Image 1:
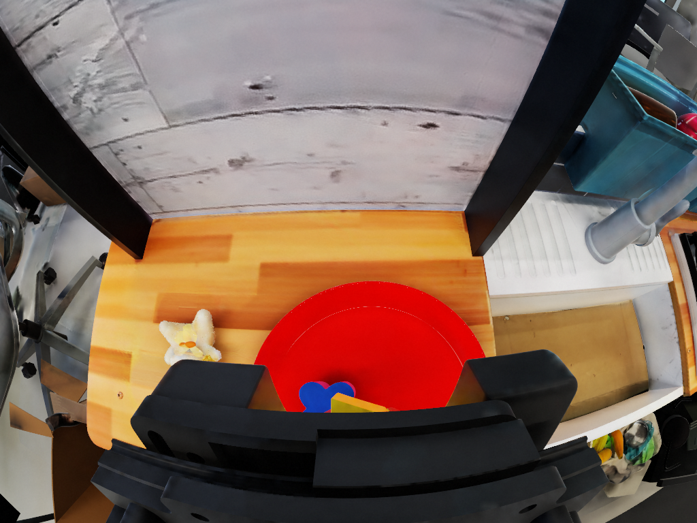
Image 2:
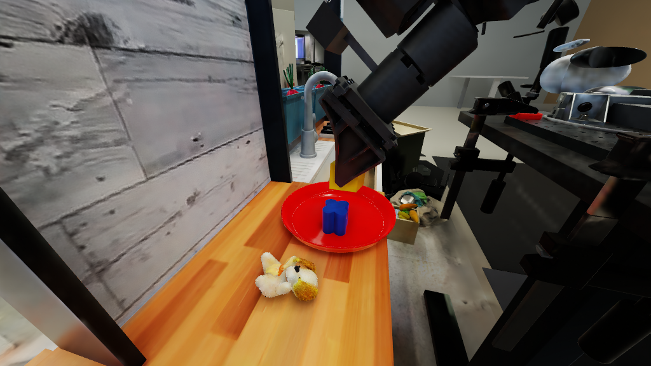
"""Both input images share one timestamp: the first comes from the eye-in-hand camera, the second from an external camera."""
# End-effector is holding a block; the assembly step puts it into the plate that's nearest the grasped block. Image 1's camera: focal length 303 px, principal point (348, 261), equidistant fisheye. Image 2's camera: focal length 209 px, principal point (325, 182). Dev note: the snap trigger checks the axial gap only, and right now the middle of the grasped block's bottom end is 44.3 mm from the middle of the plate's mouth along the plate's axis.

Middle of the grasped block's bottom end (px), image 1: (361, 433)
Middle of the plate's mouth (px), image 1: (373, 403)
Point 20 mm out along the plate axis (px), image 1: (375, 405)
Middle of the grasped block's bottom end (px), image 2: (346, 186)
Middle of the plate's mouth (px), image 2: (337, 206)
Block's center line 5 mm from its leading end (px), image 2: (347, 183)
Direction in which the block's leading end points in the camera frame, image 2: [-0.02, 0.88, 0.48]
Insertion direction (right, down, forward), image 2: [-0.01, 0.88, 0.47]
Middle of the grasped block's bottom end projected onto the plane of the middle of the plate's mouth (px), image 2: (345, 211)
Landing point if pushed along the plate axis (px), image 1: (360, 422)

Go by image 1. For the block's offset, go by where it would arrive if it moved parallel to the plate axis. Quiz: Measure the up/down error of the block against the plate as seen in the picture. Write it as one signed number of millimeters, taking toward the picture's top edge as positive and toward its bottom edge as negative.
-14 mm

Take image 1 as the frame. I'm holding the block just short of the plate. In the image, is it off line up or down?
down

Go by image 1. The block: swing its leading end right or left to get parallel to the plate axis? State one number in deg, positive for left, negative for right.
+1

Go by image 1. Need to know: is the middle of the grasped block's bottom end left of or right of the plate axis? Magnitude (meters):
Left, 0.009 m
